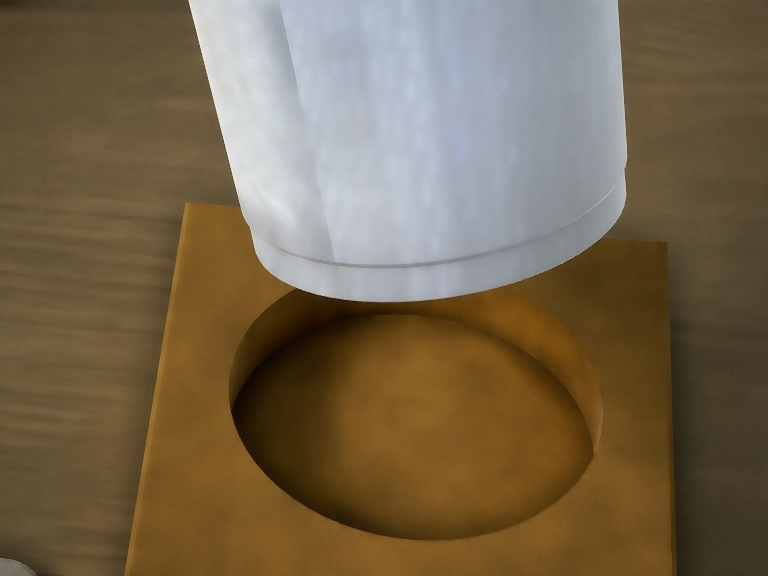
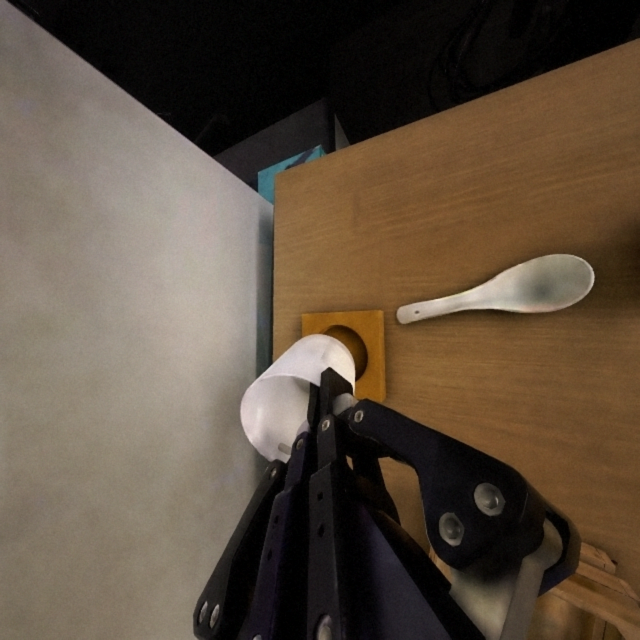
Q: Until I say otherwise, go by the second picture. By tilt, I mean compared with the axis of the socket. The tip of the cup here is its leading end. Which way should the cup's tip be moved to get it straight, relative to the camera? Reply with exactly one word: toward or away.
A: toward
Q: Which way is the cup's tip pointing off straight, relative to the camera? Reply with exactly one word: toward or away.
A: away
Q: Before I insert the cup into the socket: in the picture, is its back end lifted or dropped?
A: Dropped
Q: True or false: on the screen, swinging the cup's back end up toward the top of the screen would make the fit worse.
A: False
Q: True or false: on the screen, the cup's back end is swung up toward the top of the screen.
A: False
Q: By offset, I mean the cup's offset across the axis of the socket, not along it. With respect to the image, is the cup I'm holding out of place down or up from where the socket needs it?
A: down
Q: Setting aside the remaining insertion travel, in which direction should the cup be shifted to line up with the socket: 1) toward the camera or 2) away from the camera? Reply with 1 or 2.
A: 1
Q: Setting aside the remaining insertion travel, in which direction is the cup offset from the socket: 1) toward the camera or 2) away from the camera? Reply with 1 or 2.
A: 2
